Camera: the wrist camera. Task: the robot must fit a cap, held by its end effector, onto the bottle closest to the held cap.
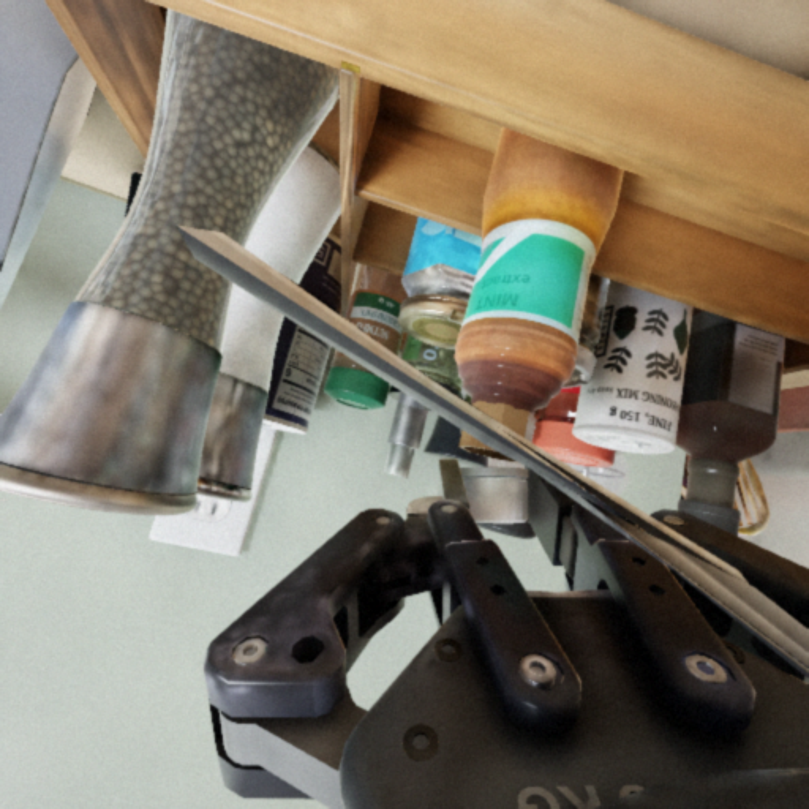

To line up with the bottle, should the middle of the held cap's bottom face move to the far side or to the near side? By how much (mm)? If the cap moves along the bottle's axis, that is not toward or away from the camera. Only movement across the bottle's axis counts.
Can't tell exactly from this view: somewhere between 25.0 mm to the near side and 5.0 mm to the near side. A closer look or another angle would help.
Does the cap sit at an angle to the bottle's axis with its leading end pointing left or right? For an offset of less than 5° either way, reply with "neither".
left
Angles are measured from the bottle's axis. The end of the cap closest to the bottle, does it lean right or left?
It leans left.
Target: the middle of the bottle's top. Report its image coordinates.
x=492, y=454
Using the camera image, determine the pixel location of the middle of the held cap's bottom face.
x=488, y=469
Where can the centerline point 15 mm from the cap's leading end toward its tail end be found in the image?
x=489, y=509
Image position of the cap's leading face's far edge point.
x=487, y=472
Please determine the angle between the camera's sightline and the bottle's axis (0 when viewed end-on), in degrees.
83°
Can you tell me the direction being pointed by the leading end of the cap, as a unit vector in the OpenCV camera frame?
[0.01, -0.97, 0.22]
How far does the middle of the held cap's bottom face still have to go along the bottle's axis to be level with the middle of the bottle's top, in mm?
4.6 mm
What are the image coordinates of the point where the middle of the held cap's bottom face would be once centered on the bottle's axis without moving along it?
x=489, y=467
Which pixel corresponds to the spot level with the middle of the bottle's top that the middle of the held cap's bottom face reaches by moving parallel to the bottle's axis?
x=490, y=458
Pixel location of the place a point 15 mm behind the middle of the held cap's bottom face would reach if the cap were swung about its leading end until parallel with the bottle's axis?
x=480, y=508
